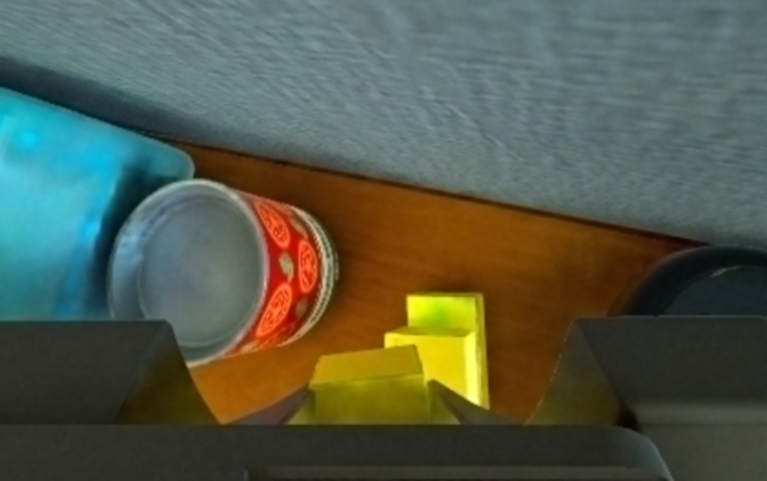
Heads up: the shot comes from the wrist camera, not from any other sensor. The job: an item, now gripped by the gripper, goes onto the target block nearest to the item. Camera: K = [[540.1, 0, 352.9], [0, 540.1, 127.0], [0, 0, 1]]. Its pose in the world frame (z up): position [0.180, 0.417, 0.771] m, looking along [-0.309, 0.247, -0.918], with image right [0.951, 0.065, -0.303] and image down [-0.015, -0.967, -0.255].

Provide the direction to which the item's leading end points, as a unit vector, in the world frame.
[-0.27, 0.10, -0.96]

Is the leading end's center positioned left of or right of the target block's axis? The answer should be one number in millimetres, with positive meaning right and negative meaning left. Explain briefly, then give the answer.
Leading end at [374, 399], target block at [425, 382]
Gap along the axis ≈ 30.1 mm
Pushed straight on, it lands at [397, 381]
Its miss has a component of 28.3 px left
Scale that way ≈ 2.87 px/mm
Offset = 28.3 / 2.87 = 9.9 mm
So: -9.9

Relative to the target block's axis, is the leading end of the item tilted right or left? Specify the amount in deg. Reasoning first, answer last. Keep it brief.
Leading end at [374, 399]
10 mm back along its center line: [374, 412]
If it were straight, that would be at [364, 407]
The difference has a component of 9.3 px right
At about 3.48 px/mm, that's 9.3 / 3.48 = 2.7 mm
Its back end leans asin(2.7 / 10) = 16° that way, so its leading end points left
So: Left, 16 deg

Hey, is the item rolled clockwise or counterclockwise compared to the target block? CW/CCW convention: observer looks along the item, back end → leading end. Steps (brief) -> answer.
Across its leading end, its midline runs from [324, 405] to [424, 394]
Matched to the target block, that would run from [323, 400] to [425, 399]
So it's rolled about 6° counterclockwise
So: Counterclockwise

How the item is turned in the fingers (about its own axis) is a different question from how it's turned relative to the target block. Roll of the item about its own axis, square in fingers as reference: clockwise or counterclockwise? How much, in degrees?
Counterclockwise, 6 deg

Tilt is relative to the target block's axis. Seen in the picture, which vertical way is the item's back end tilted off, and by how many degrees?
Down, 7°

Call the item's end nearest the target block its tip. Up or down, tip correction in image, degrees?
Down 7°

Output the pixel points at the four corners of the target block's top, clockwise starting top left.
[383, 332], [466, 335], [471, 437], [384, 429]

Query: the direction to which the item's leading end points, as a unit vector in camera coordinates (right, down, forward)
[0.04, 0.15, 0.99]

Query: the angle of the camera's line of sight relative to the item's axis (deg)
18 deg

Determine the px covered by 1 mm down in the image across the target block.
3.2
